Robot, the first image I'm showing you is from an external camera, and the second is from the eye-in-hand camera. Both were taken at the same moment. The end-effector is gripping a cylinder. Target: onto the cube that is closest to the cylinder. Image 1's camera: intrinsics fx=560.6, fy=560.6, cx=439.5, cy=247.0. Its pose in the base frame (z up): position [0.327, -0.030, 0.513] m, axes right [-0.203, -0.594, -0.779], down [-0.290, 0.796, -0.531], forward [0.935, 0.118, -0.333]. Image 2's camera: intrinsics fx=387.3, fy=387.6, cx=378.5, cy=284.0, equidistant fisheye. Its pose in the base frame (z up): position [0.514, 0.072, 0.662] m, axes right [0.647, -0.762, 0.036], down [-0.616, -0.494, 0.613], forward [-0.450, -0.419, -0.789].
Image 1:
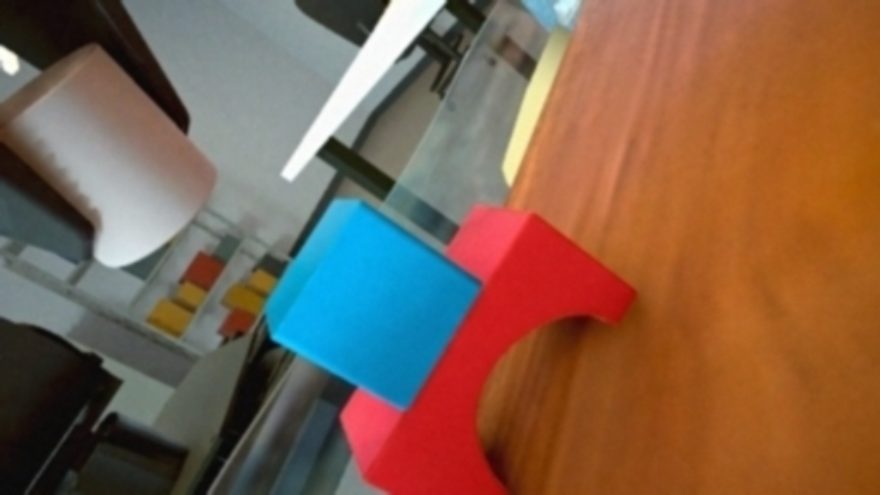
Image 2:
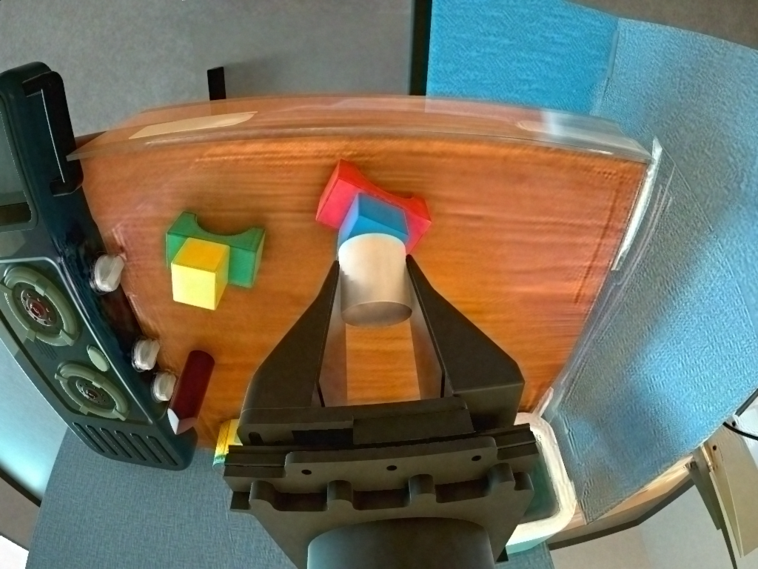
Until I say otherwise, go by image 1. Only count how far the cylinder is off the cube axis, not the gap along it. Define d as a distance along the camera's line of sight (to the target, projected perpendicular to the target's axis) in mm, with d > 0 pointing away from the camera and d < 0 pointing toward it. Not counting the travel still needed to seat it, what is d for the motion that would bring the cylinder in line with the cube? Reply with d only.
-15

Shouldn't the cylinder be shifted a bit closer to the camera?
Yes
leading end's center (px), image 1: (161, 212)
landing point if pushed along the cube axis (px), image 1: (279, 282)
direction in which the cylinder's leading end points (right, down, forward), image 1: [0.45, 0.64, 0.63]
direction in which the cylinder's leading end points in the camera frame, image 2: [-0.07, -0.90, 0.43]
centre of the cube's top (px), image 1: (307, 259)
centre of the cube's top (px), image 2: (372, 248)

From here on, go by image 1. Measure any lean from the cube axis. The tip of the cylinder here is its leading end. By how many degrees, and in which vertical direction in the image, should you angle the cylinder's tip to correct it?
12° up

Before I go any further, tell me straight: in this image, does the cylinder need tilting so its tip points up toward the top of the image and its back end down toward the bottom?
Yes
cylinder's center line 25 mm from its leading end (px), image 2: (375, 304)
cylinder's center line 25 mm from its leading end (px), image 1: (52, 116)

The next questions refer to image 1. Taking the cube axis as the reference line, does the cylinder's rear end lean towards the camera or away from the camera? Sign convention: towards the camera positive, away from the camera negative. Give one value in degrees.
24

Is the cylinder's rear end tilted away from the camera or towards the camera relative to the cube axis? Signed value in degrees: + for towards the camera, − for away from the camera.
24
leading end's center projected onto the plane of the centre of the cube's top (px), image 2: (370, 220)
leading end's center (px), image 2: (371, 250)

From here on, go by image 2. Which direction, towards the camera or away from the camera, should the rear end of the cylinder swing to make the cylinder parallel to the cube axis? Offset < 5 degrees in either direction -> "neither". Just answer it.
towards

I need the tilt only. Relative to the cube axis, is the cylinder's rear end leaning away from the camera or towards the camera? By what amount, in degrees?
away, 26 degrees

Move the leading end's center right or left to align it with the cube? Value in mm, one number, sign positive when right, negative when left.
0
